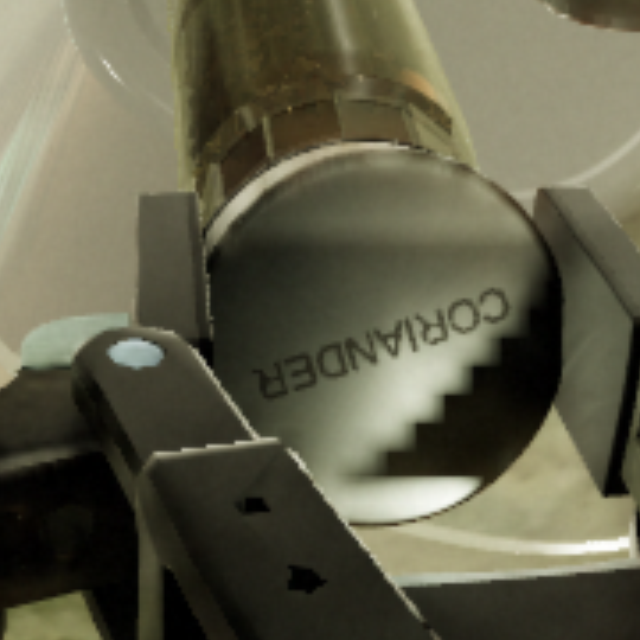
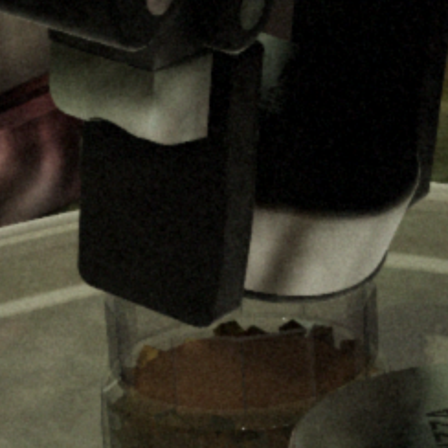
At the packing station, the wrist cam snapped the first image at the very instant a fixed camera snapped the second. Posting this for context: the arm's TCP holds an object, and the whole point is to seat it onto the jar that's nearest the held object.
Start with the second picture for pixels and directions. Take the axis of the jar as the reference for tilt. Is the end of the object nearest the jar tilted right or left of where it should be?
left
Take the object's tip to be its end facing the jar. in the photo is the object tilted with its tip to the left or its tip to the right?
left
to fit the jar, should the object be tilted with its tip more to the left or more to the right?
right
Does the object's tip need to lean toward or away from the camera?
It needs to lean toward the camera.
